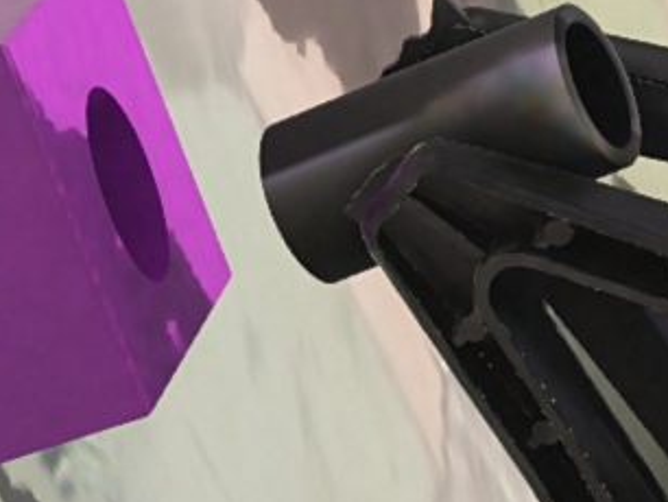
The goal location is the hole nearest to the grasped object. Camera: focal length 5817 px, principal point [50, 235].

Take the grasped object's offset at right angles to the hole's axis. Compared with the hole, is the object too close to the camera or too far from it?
Too close
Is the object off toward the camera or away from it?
toward
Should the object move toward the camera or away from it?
away
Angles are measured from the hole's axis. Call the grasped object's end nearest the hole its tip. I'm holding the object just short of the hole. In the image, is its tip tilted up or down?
Down
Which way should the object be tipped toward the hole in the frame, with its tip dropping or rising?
rising
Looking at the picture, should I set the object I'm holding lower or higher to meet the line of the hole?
higher
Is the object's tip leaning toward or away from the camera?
It's leaning away from the camera.
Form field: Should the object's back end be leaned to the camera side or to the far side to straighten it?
The back end should be leaned 9° to the far side.
